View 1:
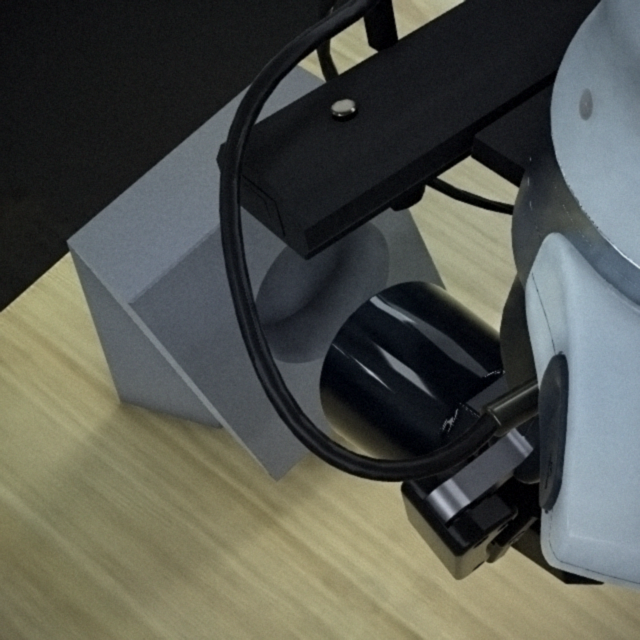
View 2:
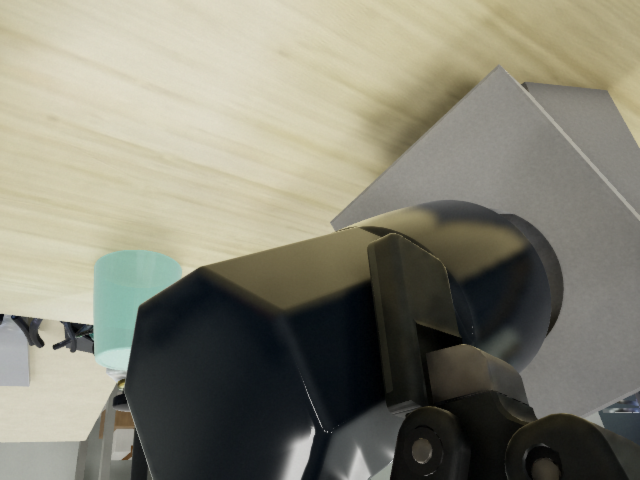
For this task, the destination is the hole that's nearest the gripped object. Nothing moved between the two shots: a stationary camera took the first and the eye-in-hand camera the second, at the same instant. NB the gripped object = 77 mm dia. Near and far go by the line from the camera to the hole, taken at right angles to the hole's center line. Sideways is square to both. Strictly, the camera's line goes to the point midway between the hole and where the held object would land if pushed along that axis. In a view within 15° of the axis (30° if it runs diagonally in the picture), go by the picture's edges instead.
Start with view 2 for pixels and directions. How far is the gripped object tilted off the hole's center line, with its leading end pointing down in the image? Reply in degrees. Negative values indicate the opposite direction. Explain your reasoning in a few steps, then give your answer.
Leading end at x=448, y=295
50 mm back along its center line: x=393, y=321
If it were straight, that would be at x=385, y=303
The difference has a component of 18.6 px down in the image
At about 3.13 px/mm, that's 18.6 / 3.13 = 5.9 mm
Its back end leans asin(5.9 / 50) = 7° that way, so its leading end points up in the image
Answer: -7
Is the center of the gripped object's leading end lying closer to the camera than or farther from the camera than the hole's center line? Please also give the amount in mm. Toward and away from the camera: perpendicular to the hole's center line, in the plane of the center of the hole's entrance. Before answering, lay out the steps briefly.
View 2: leading end at x=448, y=295, hole at x=480, y=284
View 1: leading end at x=392, y=362, hole at x=323, y=291
Let g be the gap along the axis, d the offset away from view 2's camera, and s the offset downward in view 2
s ≈ 3.4 mm
In view 2 it looks 12.8 mm out along the axis: 0.34 g + 0.94 d - 0.02 s = 12.8
In view 1 it looks 42.5 mm out along the axis: 0.75 g + 0.43 d - 0.5 s = 42.5
Solving: g = 64.5 mm, d = -9.6 mm
Answer: Closer, 9.6 mm
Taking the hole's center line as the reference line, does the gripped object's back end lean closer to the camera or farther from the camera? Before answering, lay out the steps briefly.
Leading end at x=448, y=295
50 mm back along its center line: x=393, y=321
If it were straight, that would be at x=385, y=303
The difference has a component of 5.2 px closer to the camera
At about 2.7 px/mm, that's 5.2 / 2.7 = 1.9 mm
Its back end leans asin(1.9 / 50) = 2° that way, so its leading end points farther from the camera
Answer: Closer
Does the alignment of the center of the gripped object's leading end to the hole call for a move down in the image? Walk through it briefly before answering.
Leading end at x=448, y=295, hole at x=480, y=284
Gap along the axis ≈ 64.5 mm
Pushed straight in, it lands at x=500, y=289
Its miss has a component of 6.8 px down in the image
Scale that way ≈ 1.98 px/mm
Offset = 6.8 / 1.98 = 3.4 mm
Answer: No
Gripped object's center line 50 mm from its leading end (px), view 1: x=467, y=416
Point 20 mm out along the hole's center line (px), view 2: x=465, y=286
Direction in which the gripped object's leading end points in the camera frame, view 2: [0.56, -0.07, 0.83]
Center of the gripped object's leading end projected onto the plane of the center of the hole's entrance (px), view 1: x=307, y=292
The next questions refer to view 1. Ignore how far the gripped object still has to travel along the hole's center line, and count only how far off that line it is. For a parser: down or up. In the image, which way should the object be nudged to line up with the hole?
up
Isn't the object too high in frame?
No
